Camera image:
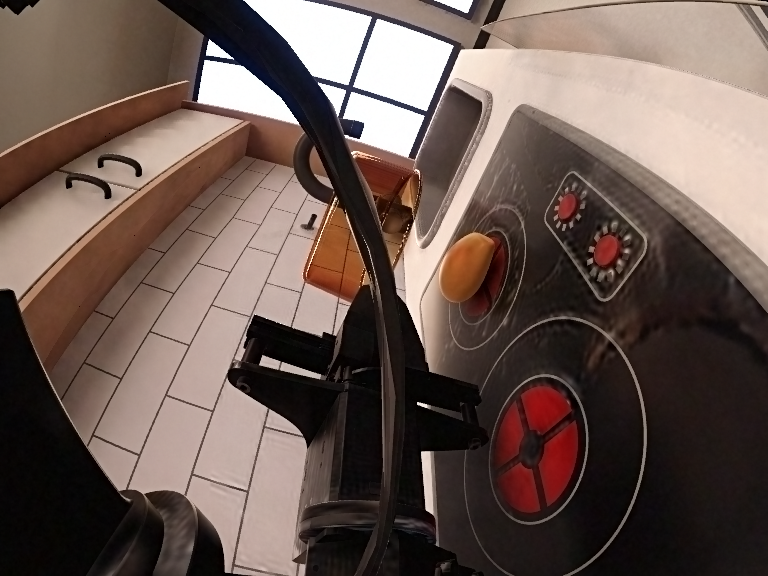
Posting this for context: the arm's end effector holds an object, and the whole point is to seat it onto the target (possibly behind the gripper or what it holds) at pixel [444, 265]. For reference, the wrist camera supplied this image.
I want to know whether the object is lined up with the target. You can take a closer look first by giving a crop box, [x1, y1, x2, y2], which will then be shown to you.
[280, 130, 510, 360]
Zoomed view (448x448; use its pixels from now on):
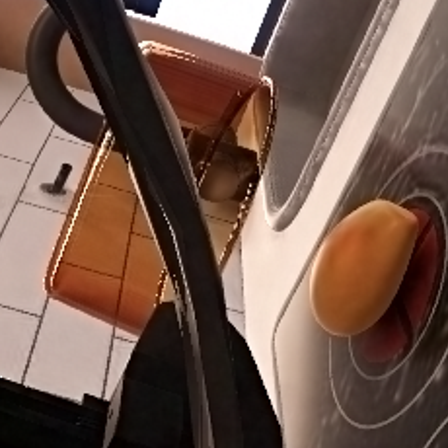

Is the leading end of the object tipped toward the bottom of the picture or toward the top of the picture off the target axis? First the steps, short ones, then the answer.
Leading end at [211, 212]
30 mm back along its center line: [115, 174]
If it were straight, that would be at [112, 183]
The difference has a component of 8.7 px toward the top of the picture
At about 3.51 px/mm, that's 8.7 / 3.51 = 2.5 mm
Its tail end leans asin(2.5 / 30) = 5° that way, so its leading end points toward the bottom of the picture
Final answer: down

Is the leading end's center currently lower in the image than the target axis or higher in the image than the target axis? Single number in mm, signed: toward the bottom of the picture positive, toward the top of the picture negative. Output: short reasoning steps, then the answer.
Leading end at [211, 212], target at [320, 263]
Gap along the axis ≈ 36.1 mm
Pushed straight on, it lands at [324, 248]
Its miss has a component of 15.5 px toward the top of the picture
Scale that way ≈ 3.3 px/mm
Offset = 15.5 / 3.3 = 4.7 mm
Final answer: -4.7

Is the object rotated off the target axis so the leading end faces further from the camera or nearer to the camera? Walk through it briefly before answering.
If it were straight, the object would be seen about 81° from end-on
It's seen about 79° from end-on
Its tail end leans 81 - 79 = 2° nearer to the camera, so its leading end points further from the camera
Final answer: further
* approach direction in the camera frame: [0.95, 0.27, 0.19]
